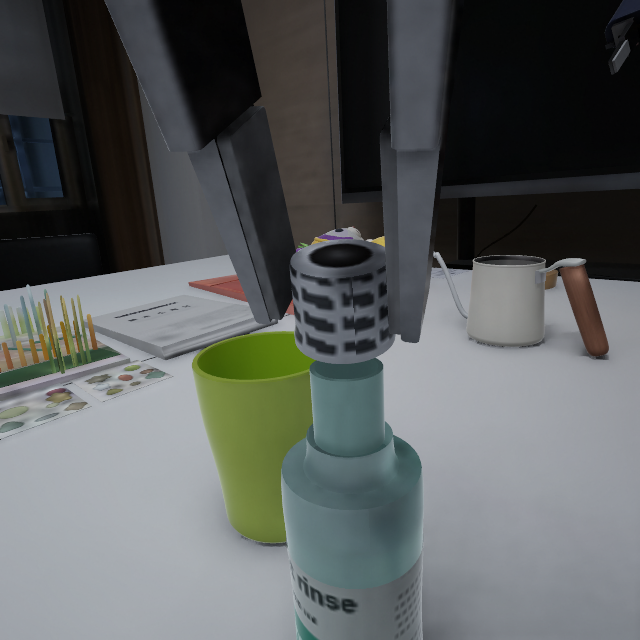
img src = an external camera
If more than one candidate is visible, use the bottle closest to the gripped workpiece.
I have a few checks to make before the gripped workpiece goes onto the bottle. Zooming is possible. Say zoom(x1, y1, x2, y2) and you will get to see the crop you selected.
zoom(260, 230, 450, 420)
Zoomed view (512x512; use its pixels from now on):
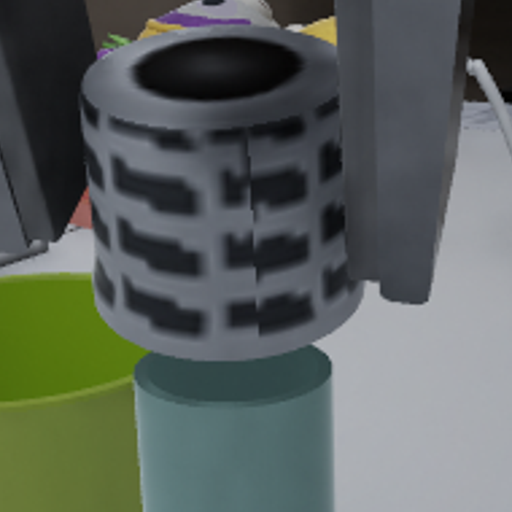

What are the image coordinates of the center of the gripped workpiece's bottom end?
[228, 281]

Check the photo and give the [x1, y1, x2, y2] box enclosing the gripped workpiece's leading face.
[95, 216, 365, 362]

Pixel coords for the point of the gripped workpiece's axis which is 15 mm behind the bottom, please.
[220, 148]

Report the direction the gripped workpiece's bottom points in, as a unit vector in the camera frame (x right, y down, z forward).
[0.08, 0.86, 0.50]

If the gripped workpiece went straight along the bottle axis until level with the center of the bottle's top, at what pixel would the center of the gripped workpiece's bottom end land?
[231, 354]

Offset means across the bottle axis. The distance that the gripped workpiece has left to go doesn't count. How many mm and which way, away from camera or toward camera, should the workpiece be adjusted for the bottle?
3.4 mm toward the camera.

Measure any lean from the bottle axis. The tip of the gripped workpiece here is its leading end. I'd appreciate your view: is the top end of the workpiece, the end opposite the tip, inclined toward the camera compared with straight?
Yes

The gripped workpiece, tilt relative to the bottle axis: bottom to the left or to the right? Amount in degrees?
Right, 1°

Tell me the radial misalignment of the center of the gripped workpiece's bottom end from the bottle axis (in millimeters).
3.4 mm
